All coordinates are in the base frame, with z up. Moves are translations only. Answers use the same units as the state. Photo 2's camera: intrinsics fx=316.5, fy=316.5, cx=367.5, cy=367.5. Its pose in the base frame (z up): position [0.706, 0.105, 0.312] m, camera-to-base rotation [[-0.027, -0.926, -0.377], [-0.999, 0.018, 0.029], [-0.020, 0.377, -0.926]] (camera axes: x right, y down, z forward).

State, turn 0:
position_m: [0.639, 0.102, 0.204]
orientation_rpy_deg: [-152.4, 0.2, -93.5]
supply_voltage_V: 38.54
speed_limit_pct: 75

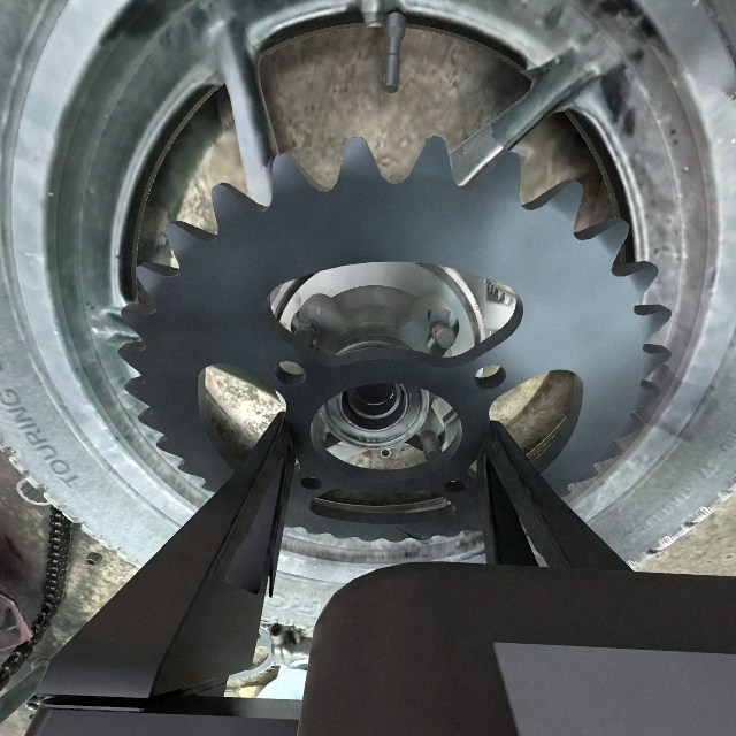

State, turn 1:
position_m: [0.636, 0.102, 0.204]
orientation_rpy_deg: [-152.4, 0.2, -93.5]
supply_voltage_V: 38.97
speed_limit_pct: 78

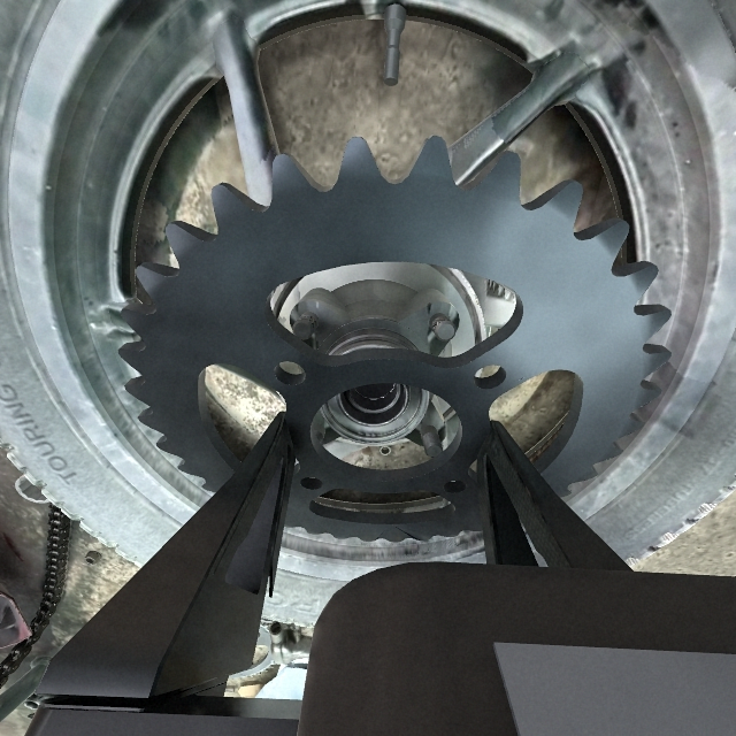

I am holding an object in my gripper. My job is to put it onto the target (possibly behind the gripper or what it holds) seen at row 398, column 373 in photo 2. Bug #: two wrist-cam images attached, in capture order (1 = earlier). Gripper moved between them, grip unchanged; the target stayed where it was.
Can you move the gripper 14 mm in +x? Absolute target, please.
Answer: [0.650, 0.102, 0.204]
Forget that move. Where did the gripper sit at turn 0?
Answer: [0.639, 0.102, 0.204]
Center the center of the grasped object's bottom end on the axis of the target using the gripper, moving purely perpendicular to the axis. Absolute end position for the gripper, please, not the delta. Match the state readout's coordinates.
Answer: [0.636, 0.107, 0.204]
